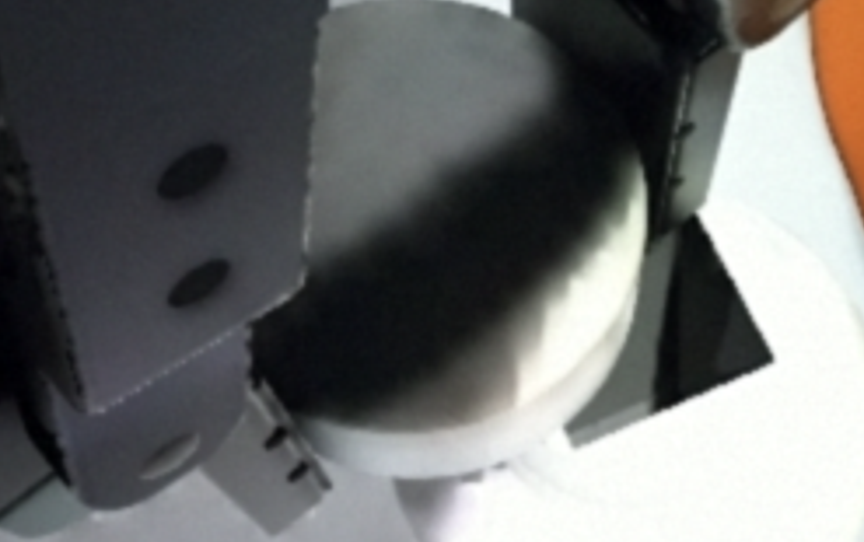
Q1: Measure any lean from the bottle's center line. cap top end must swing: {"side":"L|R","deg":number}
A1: {"side":"L","deg":3}
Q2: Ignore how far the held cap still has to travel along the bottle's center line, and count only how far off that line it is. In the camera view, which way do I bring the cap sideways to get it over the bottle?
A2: To the right
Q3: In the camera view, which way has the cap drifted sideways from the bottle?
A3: To the left
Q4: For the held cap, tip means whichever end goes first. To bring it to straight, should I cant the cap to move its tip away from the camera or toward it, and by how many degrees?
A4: Tip toward the camera, 6°
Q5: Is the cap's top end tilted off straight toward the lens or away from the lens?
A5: Toward the lens, 6 degrees.
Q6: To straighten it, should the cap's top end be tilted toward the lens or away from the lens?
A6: Away from the lens, 6 degrees.
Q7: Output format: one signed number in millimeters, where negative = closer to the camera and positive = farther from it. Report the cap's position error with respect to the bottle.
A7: 5
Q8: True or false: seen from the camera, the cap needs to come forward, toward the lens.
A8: True
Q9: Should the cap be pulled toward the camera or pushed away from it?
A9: pulled
